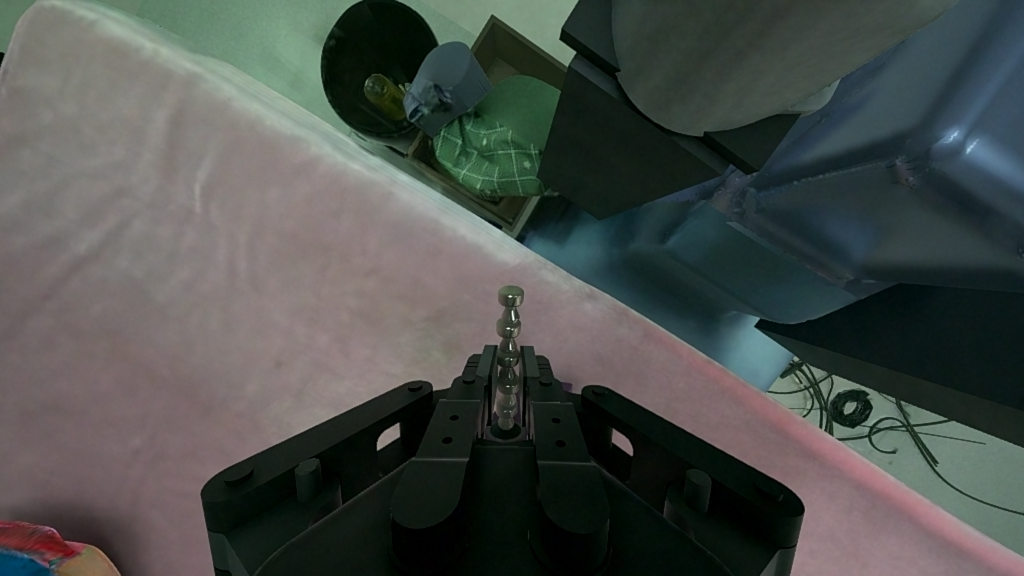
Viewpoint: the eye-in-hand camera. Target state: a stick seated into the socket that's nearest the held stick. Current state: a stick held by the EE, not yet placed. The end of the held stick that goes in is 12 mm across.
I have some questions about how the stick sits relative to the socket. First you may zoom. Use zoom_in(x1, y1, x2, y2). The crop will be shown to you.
zoom_in(440, 350, 560, 470)
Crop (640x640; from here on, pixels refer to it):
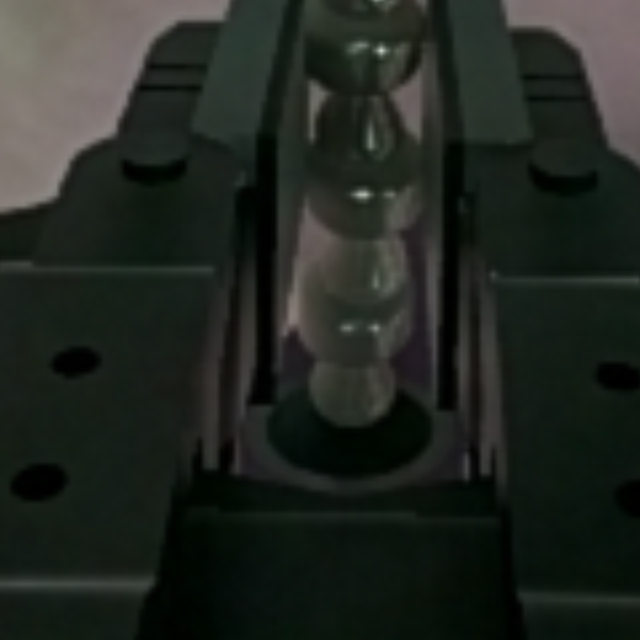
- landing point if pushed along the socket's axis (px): (352, 428)
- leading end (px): (352, 399)
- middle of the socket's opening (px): (349, 426)
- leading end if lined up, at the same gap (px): (350, 397)
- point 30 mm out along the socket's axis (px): (354, 151)
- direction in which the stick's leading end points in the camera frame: [-0.02, 0.92, 0.40]
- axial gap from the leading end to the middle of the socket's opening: 3 mm
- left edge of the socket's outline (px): (265, 425)
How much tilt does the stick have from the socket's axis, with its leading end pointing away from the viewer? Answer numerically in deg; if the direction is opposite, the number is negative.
17
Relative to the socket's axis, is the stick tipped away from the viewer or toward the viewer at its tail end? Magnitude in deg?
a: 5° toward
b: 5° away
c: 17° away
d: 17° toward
d
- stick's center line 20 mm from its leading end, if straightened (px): (355, 216)
